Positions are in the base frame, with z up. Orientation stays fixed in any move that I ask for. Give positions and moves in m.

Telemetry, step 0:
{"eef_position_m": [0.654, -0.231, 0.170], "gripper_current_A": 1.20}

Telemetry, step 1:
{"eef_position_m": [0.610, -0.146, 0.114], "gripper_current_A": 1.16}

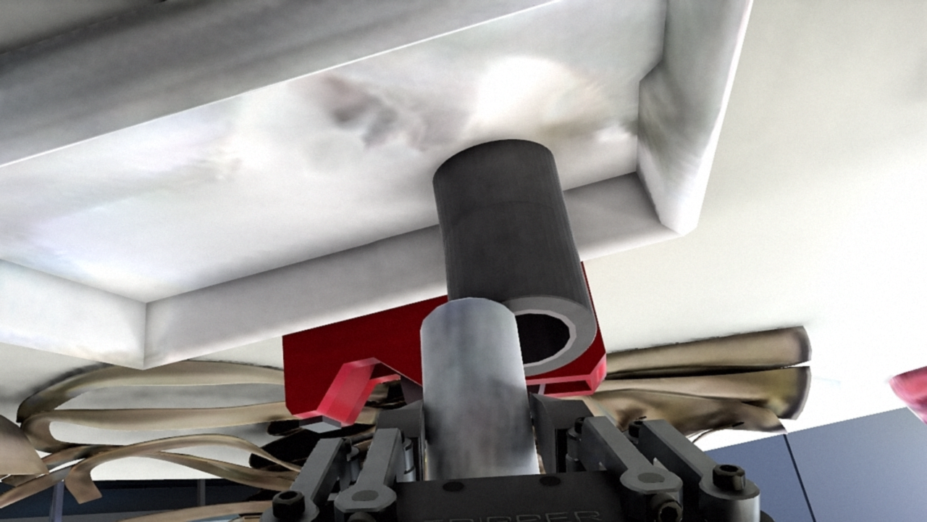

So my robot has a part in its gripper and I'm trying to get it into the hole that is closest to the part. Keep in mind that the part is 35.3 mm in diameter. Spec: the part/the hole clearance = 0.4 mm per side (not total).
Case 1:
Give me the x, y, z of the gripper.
[0.610, -0.146, 0.114]
